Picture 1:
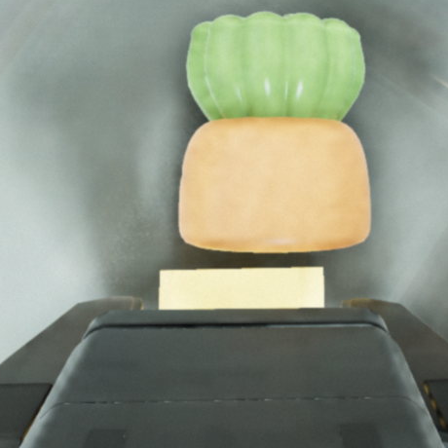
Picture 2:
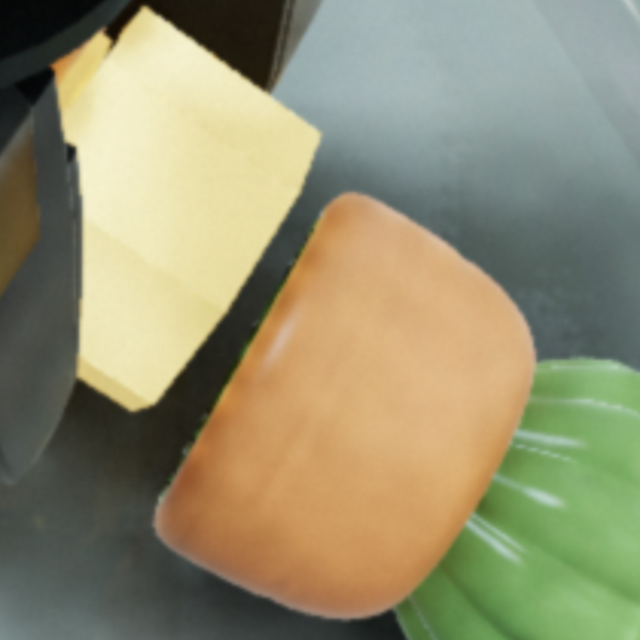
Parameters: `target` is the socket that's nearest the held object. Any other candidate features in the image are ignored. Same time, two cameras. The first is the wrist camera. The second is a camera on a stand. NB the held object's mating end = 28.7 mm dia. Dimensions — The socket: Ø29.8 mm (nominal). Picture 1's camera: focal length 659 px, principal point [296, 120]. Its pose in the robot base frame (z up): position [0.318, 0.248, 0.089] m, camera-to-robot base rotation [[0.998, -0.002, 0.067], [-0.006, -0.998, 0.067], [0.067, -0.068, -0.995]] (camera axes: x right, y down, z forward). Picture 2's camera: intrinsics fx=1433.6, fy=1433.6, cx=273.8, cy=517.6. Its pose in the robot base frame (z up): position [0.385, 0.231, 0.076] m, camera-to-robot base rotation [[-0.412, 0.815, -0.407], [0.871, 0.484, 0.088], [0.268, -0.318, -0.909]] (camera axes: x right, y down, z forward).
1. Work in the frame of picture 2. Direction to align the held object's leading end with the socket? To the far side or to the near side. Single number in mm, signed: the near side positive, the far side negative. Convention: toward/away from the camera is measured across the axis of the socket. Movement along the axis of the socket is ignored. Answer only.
+3.0
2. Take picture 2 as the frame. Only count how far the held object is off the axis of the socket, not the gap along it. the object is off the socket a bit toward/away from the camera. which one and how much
away, 3.0 mm
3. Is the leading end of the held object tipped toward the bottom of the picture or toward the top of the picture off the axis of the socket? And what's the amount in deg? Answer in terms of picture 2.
Down, 4 degrees
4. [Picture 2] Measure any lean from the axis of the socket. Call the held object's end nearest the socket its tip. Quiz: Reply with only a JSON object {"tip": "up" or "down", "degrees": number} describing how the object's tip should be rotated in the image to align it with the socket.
{"tip": "up", "degrees": 4}
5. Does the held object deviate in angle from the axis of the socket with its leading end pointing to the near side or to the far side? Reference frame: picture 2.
Far side
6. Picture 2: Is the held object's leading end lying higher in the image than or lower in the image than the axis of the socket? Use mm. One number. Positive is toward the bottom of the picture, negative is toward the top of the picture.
-5.6
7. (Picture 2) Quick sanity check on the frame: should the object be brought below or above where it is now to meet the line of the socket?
Below
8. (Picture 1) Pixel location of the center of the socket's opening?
[275, 241]
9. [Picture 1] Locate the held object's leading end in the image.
[241, 268]
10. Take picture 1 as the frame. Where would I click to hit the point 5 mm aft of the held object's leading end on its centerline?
[241, 295]
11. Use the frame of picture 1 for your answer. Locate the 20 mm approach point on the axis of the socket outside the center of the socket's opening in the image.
[275, 349]
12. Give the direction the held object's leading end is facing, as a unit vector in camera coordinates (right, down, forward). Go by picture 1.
[-0.03, -0.98, 0.22]
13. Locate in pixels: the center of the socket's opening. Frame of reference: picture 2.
[240, 358]
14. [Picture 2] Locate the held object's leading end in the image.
[224, 277]
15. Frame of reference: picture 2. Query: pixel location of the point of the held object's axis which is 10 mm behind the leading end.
[132, 215]
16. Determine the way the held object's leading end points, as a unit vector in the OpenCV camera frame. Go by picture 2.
[0.82, 0.52, 0.23]
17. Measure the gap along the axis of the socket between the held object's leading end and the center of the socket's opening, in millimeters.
4.8 mm
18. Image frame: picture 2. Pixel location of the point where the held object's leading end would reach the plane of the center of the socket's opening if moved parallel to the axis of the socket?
[270, 303]
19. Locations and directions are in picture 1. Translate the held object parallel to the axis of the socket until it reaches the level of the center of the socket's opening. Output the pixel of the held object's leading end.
[241, 242]
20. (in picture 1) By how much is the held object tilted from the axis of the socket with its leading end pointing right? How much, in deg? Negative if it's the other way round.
-1
